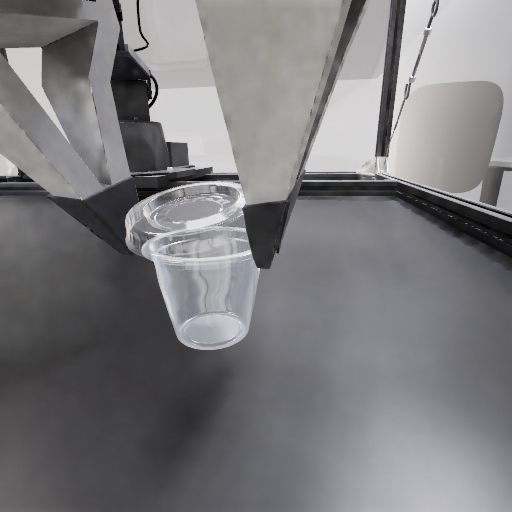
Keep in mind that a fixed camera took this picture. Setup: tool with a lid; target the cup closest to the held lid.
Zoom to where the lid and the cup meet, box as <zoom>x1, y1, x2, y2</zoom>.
<zoom>10, 80, 320, 390</zoom>
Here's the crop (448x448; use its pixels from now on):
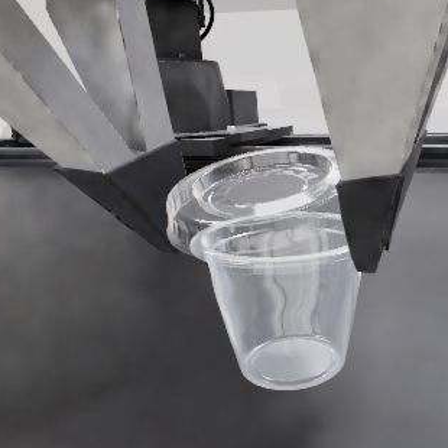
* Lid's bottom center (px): (269, 206)
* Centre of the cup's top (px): (285, 231)
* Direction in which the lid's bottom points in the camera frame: [0.11, 0.85, 0.52]
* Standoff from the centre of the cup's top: 5.9 mm
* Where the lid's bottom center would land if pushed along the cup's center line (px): (271, 230)
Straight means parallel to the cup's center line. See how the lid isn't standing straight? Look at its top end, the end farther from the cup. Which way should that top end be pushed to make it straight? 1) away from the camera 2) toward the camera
1
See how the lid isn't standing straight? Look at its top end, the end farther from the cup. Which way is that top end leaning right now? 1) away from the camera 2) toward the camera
2
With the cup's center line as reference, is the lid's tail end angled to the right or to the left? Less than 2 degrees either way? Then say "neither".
Left
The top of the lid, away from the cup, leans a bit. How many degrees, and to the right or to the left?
7° to the left
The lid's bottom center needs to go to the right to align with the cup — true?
Yes
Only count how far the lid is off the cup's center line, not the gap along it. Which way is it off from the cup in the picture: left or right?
Left
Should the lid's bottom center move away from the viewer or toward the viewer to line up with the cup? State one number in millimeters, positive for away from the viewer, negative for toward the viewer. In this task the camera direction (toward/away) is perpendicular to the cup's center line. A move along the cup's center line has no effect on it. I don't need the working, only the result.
-1.4
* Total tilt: 14 degrees
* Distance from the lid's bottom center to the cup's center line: 3.4 mm
